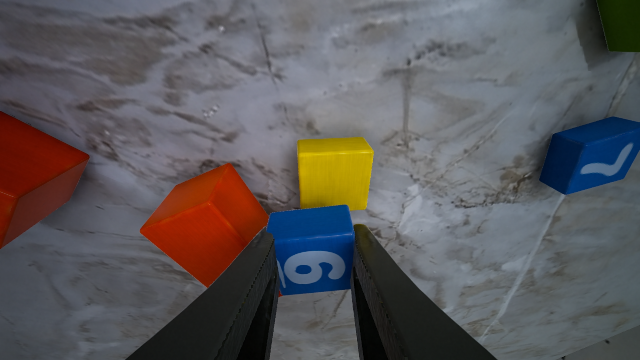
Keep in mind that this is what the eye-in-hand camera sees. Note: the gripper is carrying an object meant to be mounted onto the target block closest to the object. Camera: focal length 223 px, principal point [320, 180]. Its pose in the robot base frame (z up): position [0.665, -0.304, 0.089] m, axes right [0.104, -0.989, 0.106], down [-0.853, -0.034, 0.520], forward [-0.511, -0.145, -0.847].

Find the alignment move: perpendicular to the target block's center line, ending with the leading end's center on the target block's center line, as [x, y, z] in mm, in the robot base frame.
[15.4, -8.3, 0.0]
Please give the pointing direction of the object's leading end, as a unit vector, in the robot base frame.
[0.01, -0.08, -1.00]
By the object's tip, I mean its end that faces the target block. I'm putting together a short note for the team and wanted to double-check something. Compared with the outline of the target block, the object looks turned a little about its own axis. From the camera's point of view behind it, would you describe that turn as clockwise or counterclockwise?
Counterclockwise
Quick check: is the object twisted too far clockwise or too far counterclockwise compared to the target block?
counterclockwise
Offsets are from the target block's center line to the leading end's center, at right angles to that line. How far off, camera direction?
12.6 mm too far from the camera.
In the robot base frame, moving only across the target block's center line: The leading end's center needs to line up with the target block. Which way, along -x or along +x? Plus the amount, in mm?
+x, 15.4 mm
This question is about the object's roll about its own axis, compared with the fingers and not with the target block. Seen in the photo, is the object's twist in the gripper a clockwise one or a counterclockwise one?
It's a counterclockwise twist.
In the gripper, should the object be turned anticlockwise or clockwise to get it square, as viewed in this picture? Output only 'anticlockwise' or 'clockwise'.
clockwise
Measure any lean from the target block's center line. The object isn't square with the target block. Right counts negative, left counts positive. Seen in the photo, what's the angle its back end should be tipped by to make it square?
-4.5°
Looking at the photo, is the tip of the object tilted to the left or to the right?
To the right.
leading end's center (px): [313, 235]
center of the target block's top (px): [335, 185]
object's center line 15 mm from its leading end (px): [314, 269]
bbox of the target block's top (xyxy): [297, 150, 375, 215]
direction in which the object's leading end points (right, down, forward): [-0.03, -0.52, 0.85]
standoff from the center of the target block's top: 11.9 mm
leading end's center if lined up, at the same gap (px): [341, 203]
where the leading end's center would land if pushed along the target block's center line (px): [311, 214]
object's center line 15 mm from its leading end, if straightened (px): [317, 268]
